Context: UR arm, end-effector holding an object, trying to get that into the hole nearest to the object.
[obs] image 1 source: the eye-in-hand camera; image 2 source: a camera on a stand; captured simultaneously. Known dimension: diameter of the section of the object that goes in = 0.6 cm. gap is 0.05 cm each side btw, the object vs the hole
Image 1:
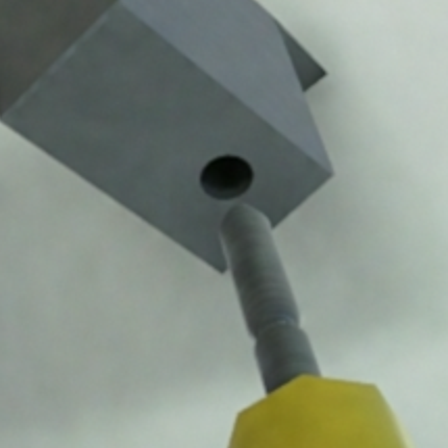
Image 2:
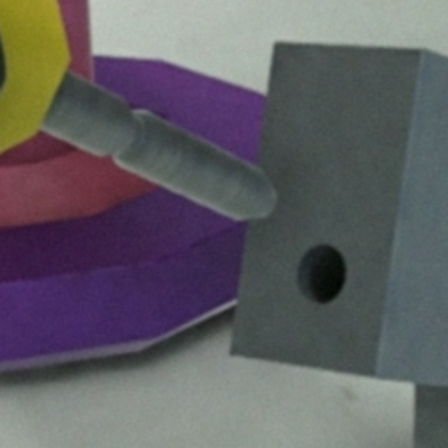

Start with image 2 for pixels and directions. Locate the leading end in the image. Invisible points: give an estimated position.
[264, 202]
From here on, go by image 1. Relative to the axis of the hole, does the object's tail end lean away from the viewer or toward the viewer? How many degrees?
toward, 8.7 degrees
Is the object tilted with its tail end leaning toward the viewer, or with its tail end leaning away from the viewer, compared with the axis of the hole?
toward
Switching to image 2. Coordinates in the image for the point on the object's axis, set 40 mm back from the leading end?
[39, 92]
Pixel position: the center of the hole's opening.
[321, 274]
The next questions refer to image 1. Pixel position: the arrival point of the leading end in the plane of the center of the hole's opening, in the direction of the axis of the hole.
[213, 130]
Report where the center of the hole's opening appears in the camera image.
[226, 177]
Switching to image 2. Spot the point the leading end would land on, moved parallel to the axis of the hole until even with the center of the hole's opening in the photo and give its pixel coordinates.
[357, 222]
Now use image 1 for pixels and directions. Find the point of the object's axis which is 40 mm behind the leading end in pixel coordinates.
[300, 406]
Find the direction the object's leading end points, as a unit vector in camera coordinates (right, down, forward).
[-0.27, -0.60, 0.75]
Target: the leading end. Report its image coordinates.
[239, 215]
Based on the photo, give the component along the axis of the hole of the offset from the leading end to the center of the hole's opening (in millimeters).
18 mm
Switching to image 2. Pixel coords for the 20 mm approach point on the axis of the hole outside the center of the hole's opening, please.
[215, 255]
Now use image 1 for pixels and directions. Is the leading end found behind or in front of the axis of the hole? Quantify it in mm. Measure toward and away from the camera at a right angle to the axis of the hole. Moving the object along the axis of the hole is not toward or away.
in front, 8 mm
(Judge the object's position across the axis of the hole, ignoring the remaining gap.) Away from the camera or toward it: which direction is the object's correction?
Away from the camera.
